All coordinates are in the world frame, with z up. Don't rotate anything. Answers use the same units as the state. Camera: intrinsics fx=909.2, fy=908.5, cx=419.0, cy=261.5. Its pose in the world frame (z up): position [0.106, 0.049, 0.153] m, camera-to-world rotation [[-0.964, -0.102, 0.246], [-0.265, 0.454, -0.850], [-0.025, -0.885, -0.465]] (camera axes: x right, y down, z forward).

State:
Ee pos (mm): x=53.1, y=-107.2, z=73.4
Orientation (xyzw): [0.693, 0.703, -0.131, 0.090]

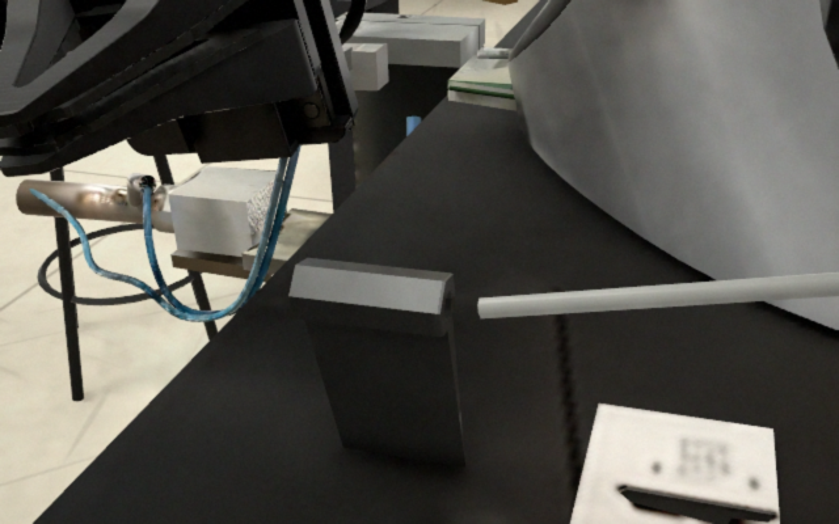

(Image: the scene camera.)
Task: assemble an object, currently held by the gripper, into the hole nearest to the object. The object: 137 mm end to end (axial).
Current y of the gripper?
-107.2

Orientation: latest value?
[0.693, 0.703, -0.131, 0.090]
